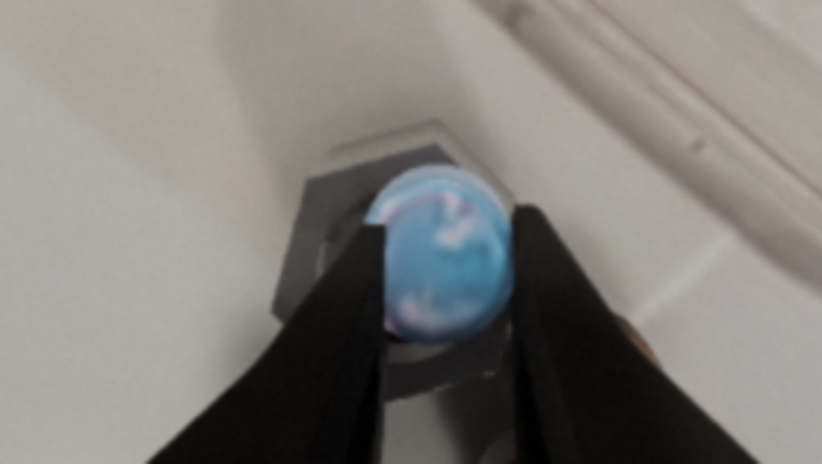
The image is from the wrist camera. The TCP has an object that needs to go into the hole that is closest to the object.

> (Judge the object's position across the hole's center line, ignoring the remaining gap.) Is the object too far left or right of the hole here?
right

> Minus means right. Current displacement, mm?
-5.0 mm

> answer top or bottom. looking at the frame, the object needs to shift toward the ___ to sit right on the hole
bottom

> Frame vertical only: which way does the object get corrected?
Toward the bottom

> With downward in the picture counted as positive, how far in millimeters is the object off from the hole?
-6.2 mm
